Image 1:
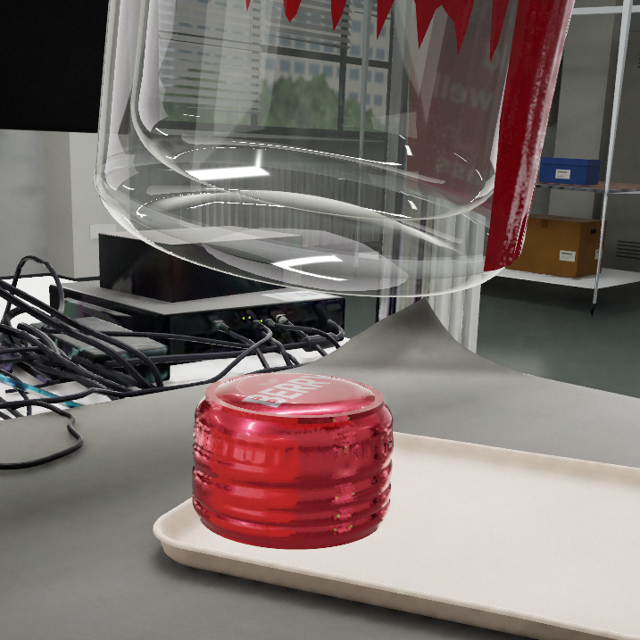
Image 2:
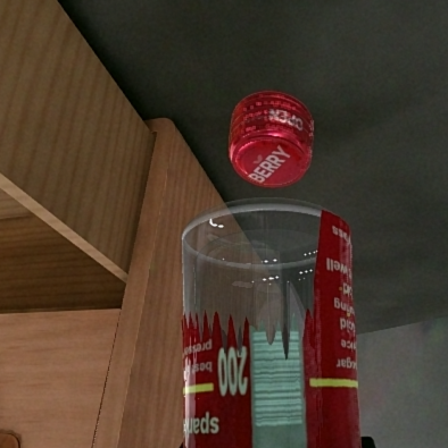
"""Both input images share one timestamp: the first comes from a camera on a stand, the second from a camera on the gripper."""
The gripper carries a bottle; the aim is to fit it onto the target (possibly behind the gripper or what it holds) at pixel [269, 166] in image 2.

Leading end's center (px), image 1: (306,238)
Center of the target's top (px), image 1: (295,387)
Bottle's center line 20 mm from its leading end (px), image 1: (330,77)
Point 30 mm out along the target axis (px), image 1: (301,165)
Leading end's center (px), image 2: (266,229)
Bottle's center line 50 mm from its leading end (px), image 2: (270,382)
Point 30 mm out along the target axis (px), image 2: (261,245)
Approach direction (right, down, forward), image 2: [0.06, -0.94, 0.34]
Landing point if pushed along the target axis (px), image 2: (270,175)
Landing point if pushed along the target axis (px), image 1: (301,396)
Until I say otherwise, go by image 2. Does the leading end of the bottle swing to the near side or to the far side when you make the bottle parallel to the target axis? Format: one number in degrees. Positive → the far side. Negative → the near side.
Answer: 8.8
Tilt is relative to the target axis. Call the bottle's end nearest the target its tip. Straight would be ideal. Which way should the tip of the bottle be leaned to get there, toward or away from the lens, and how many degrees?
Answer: Away from the lens, 8.8°
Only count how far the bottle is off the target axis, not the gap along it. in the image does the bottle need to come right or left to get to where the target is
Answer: left
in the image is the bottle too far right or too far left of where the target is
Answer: too far right
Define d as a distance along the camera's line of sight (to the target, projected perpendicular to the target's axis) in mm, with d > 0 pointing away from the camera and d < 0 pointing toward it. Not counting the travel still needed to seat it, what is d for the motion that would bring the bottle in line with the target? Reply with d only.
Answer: -5
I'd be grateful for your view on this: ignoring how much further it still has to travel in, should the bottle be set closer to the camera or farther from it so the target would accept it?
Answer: closer
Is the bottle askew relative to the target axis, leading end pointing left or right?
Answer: Left
